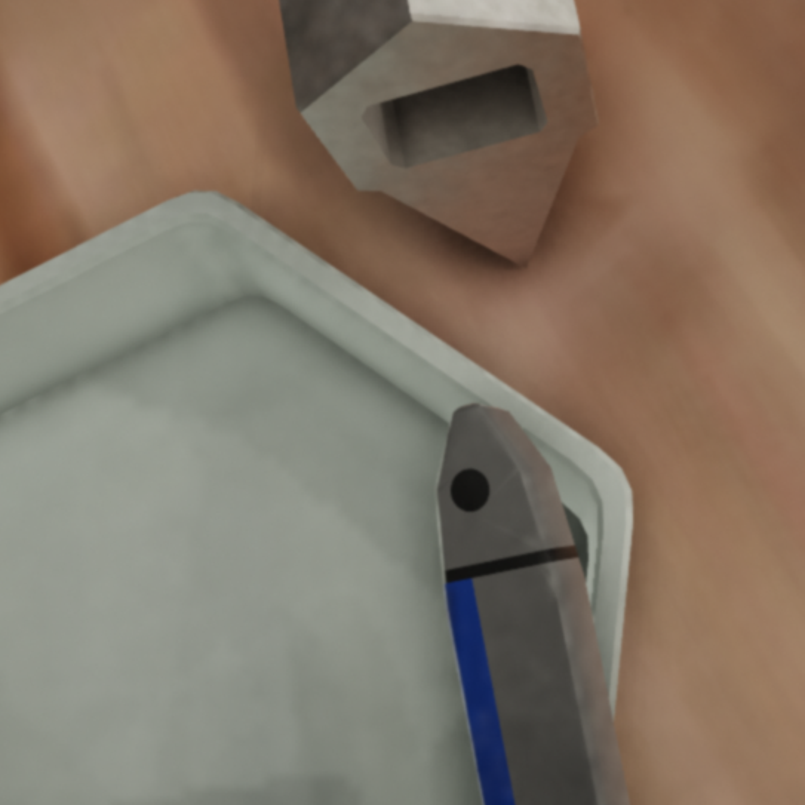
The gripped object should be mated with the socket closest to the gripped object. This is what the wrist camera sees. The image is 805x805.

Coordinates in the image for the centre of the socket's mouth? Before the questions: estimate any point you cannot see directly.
[457, 119]

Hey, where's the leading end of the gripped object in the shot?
[479, 407]

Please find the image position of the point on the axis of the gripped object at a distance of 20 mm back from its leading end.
[519, 612]

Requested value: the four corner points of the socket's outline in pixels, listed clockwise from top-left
[356, 109], [529, 60], [550, 129], [395, 171]

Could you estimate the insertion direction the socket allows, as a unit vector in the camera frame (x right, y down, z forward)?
[-0.19, -0.96, 0.19]

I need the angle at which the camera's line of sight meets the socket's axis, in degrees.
57

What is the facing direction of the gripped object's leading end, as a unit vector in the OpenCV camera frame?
[-0.19, -0.98, 0.07]

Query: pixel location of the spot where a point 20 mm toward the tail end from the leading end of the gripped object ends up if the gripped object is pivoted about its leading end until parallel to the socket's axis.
[517, 611]

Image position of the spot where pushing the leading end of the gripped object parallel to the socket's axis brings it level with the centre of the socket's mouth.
[422, 106]

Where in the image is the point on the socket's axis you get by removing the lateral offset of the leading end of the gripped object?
[514, 410]

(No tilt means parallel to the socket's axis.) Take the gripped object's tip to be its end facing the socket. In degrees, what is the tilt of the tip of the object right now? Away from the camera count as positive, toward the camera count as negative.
-7°

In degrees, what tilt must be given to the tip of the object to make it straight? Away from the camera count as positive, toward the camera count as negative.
+7°

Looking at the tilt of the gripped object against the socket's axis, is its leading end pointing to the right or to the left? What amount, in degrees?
0°

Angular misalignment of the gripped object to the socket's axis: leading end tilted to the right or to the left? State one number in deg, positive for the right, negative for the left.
0

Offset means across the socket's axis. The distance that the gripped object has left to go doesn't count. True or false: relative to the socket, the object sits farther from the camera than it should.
False

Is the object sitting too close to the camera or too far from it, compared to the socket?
Too close

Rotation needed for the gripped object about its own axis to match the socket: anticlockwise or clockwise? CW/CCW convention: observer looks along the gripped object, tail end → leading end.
Clockwise

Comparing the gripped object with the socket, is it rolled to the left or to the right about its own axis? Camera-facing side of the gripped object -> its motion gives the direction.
Left

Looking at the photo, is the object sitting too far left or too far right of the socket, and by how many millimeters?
Too far left, 3.3 mm

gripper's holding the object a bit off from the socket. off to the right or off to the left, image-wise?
to the left
